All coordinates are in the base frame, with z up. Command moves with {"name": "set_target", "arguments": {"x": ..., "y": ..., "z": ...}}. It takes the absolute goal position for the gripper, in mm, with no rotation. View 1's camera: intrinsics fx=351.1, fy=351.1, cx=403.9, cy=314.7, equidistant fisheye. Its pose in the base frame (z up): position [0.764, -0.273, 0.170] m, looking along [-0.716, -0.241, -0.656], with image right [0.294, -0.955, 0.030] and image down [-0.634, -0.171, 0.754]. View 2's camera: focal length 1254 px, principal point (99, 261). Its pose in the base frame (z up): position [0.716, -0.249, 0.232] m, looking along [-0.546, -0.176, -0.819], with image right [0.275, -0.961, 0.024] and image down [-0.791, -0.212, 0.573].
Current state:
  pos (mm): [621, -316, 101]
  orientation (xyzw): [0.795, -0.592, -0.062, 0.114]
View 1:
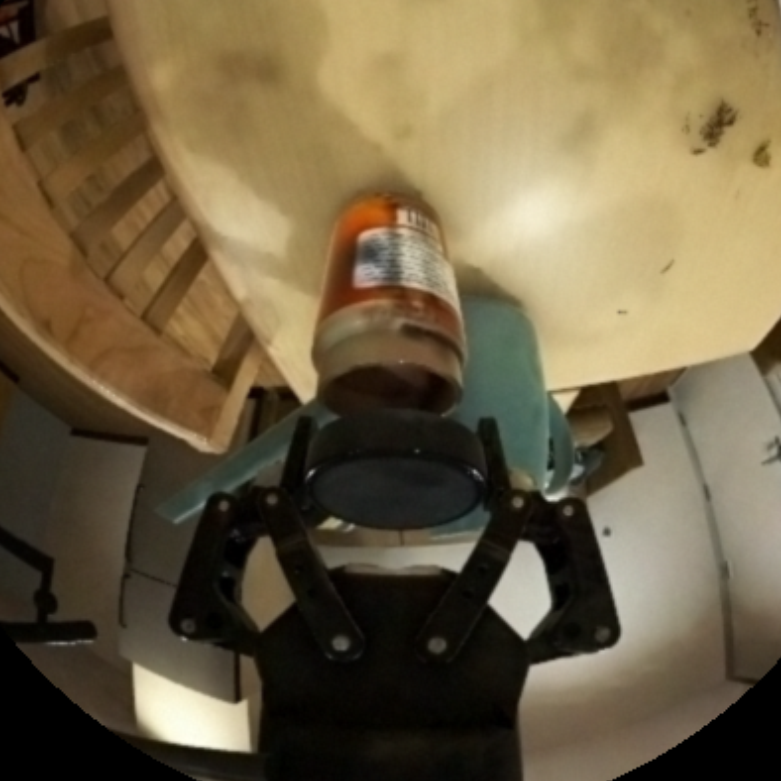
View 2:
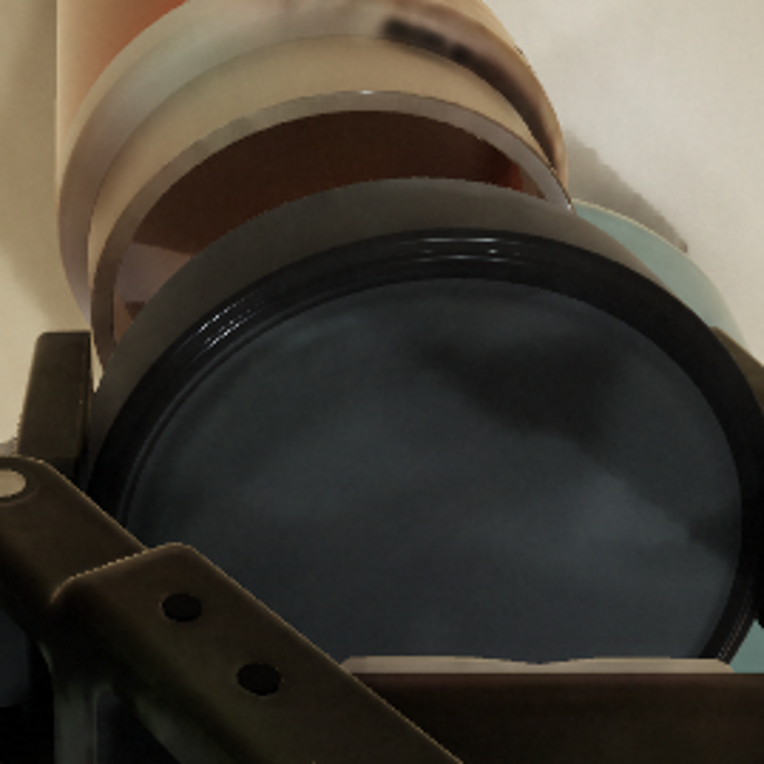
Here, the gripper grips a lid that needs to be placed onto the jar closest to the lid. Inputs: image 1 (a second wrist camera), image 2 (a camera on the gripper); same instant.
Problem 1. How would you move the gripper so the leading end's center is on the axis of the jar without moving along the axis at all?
{"name": "set_target", "arguments": {"x": 624, "y": -313, "z": 101}}
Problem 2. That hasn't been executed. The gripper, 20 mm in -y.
{"name": "set_target", "arguments": {"x": 621, "y": -336, "z": 101}}
